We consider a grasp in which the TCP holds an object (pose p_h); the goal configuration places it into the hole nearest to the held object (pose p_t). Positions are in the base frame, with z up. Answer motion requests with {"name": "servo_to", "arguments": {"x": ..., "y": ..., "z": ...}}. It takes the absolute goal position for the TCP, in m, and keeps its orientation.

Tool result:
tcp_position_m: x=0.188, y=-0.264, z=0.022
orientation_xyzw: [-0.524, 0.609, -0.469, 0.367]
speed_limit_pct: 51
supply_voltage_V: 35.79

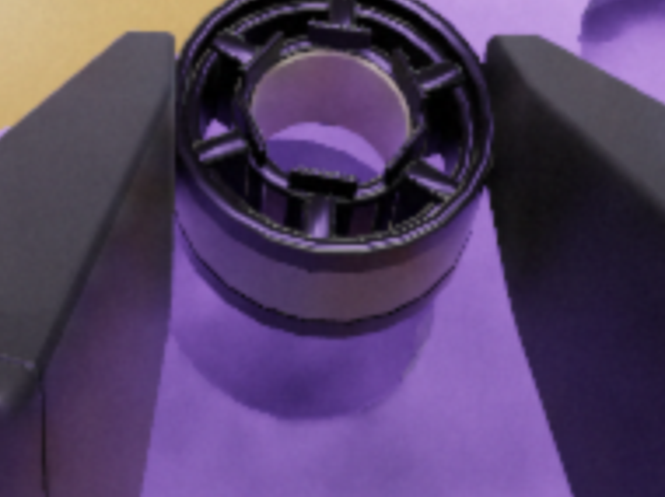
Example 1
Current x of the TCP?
0.188 m
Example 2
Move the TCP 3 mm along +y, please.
{"name": "servo_to", "arguments": {"x": 0.188, "y": -0.261, "z": 0.022}}
